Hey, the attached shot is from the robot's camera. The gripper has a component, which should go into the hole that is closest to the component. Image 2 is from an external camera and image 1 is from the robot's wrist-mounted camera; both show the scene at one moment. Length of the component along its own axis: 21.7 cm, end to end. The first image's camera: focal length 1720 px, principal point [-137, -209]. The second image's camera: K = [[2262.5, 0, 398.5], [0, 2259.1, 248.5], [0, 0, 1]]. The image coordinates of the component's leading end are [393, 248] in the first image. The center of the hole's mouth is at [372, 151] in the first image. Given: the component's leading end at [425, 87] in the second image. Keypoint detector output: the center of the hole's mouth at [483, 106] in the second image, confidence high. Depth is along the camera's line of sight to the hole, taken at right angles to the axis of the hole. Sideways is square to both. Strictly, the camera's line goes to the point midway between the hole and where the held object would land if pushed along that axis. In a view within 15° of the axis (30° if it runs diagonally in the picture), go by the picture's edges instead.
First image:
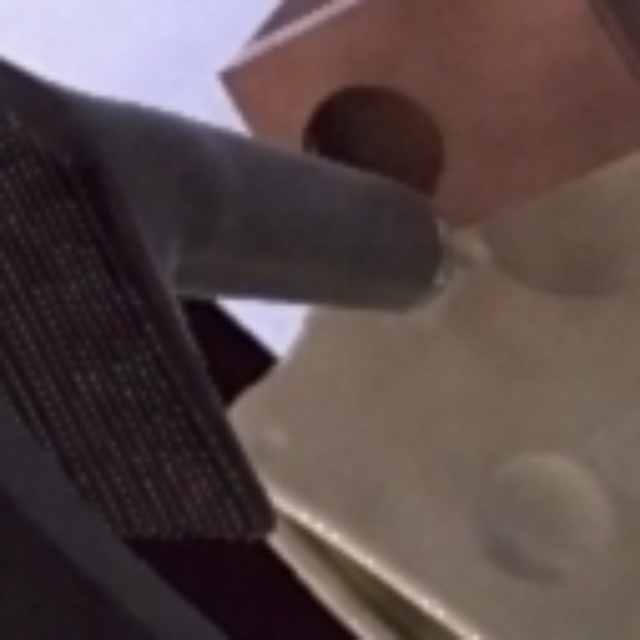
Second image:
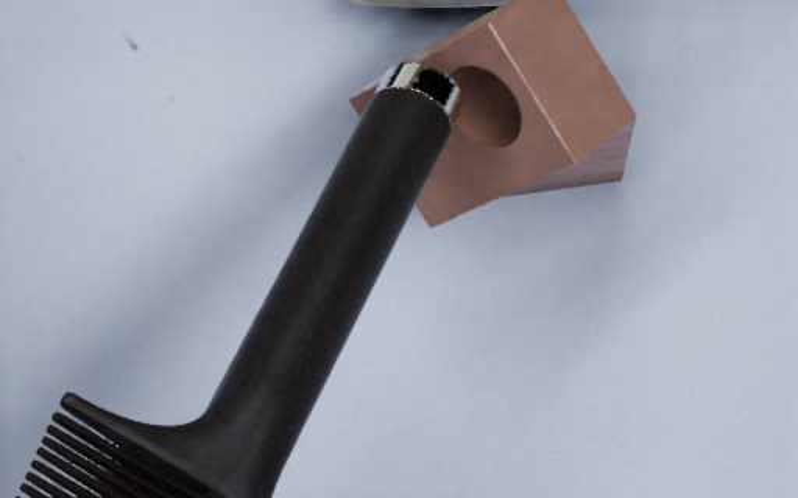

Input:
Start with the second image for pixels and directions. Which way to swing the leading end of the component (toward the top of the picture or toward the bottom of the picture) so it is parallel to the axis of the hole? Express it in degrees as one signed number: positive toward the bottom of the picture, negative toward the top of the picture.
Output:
21
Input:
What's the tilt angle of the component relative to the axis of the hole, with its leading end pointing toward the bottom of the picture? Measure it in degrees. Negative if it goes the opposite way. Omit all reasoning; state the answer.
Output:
-21
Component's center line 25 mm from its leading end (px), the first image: [336, 238]
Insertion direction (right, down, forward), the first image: [0.38, -0.03, 0.93]
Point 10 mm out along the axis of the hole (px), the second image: [456, 126]
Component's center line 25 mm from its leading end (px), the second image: [385, 168]
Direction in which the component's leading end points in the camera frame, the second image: [0.35, -0.74, 0.57]
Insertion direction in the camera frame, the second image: [0.61, -0.48, 0.63]
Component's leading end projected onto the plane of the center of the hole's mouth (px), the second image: [460, 61]
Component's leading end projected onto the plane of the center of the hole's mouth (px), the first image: [401, 224]
